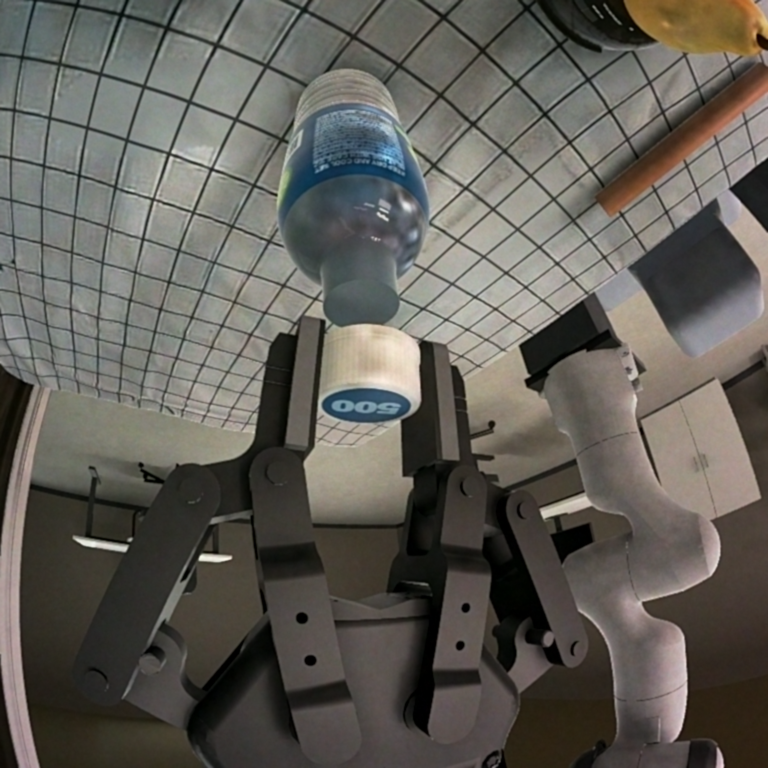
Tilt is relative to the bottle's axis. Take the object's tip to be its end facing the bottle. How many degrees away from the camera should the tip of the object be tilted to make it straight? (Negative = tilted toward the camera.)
3°
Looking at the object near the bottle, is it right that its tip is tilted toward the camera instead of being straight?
Yes
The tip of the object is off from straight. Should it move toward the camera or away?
away
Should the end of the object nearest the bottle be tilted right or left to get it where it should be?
left
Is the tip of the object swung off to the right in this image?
Yes.
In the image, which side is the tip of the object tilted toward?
Right
